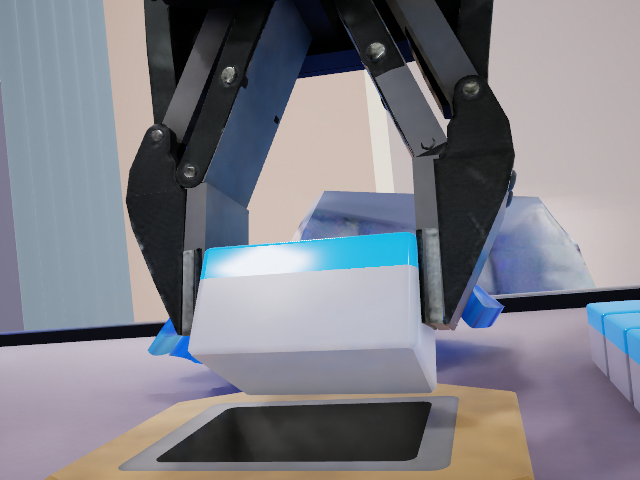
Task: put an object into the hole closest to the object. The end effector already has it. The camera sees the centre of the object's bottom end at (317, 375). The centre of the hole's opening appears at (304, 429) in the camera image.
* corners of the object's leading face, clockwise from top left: (182, 353), (417, 345), (438, 394), (245, 396)
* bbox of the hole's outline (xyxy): [150, 401, 432, 462]
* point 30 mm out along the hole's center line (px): (291, 299)
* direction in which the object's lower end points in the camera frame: [-0.06, 0.88, -0.48]
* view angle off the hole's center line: 73°
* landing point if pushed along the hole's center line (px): (323, 425)
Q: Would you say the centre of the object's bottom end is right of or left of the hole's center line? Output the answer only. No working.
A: right
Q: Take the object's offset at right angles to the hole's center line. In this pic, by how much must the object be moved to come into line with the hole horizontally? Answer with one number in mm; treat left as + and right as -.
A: +4.3 mm
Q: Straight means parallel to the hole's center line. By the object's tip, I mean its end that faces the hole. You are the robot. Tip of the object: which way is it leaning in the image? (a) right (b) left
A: b
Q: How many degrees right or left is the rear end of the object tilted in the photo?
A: 10° right.
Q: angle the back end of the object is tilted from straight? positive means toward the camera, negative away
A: -28°
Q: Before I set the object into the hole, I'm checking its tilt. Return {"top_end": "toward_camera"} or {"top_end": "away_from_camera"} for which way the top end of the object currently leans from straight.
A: {"top_end": "away_from_camera"}
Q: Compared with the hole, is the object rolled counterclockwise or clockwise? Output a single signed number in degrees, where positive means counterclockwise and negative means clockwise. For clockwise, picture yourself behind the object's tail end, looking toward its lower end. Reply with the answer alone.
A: 0
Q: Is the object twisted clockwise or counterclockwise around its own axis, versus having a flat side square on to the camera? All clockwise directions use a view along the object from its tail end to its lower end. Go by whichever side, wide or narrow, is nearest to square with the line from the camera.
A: clockwise
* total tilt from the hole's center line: 30°
